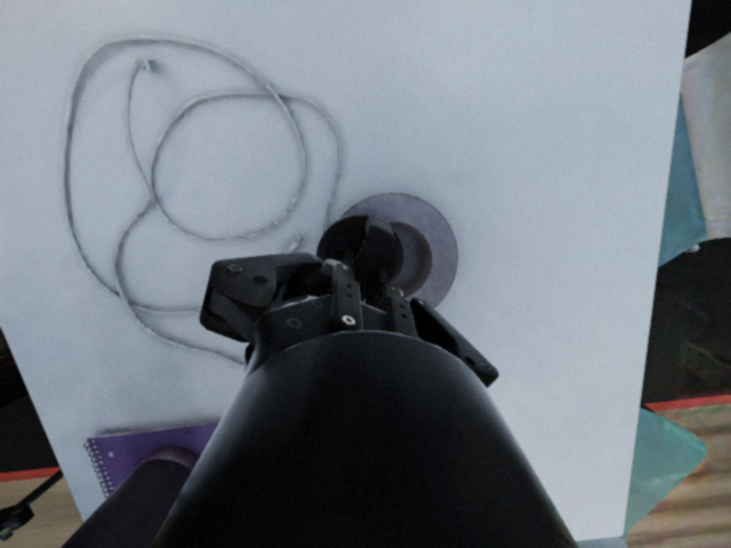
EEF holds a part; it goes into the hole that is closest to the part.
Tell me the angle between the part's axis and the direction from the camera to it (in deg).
18°
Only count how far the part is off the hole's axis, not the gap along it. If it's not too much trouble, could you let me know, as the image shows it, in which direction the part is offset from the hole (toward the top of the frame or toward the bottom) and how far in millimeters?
Toward the top of the frame, 8 mm
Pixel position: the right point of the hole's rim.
(432, 262)
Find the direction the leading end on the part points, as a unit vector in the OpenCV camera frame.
[-0.03, -0.38, 0.92]
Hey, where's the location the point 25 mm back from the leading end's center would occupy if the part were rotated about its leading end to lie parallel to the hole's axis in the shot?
(359, 258)
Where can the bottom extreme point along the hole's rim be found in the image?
(391, 301)
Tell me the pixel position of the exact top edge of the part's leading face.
(359, 212)
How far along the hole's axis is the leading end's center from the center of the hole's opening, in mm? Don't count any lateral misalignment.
Hard to tell when looking along the axis: probably 0 to 12 mm. A side view would help.
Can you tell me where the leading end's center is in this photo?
(360, 255)
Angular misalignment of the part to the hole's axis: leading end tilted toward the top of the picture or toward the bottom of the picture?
up
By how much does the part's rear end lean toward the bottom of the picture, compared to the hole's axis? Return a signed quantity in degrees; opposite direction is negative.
11
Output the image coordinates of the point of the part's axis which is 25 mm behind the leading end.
(360, 264)
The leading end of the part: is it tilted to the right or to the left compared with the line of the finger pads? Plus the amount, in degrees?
0°
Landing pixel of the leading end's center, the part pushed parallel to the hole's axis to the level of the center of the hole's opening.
(360, 254)
